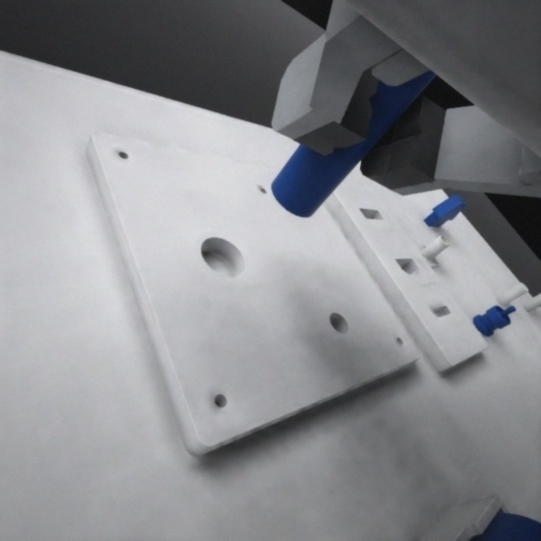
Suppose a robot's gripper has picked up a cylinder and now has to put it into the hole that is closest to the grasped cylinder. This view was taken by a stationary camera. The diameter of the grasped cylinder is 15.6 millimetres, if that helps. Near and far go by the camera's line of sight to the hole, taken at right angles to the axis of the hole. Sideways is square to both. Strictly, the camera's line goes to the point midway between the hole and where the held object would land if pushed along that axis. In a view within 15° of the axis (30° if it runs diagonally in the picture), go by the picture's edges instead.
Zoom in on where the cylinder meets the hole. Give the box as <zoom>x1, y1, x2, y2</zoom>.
<zoom>110, 10, 440, 340</zoom>
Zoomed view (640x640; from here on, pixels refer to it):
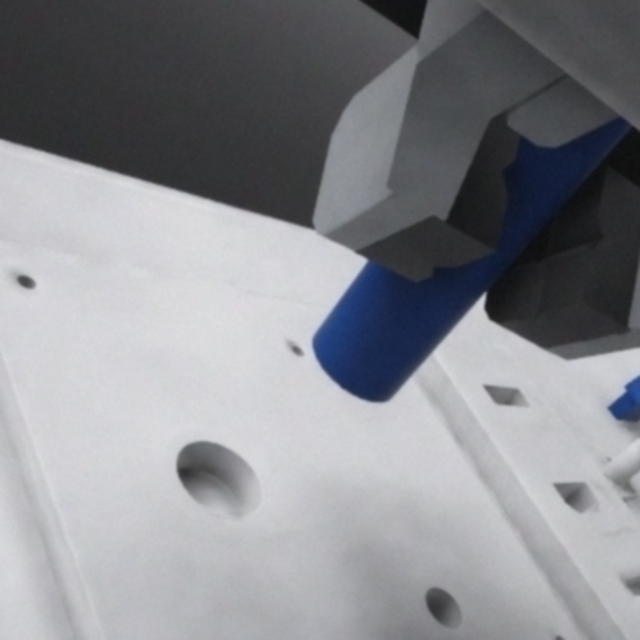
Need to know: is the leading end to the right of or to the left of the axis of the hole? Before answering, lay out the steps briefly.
Leading end at (352,367), hole at (221,478)
Gap along the axis ≈ 30.2 mm
Pushed straight in, it lands at (257,484)
Its miss has a component of 32.5 px to the right
Scale that way ≈ 5.66 px/mm
Offset = 32.5 / 5.66 = 5.7 mm
=> right
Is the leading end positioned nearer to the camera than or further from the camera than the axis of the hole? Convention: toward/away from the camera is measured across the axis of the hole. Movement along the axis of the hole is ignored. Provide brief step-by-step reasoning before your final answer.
Leading end at (352,367), hole at (221,478)
Gap along the axis ≈ 30.2 mm
Pushed straight in, it lands at (257,484)
Its miss has a component of 17.2 px further from the camera
Scale that way ≈ 3.59 px/mm
Offset = 17.2 / 3.59 = 4.8 mm
=> further
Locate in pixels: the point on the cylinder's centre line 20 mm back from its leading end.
(433,266)
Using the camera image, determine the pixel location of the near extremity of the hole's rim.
(200,503)
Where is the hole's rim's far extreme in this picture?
(240,455)
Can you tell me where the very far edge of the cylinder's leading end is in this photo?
(365,349)
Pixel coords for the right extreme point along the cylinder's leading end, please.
(391,398)
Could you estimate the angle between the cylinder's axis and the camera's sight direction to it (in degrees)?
62°
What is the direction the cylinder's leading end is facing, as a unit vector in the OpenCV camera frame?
[-0.53, 0.59, 0.61]
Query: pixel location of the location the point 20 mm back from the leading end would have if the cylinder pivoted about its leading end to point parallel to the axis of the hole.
(433,266)
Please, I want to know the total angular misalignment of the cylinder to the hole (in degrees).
0°
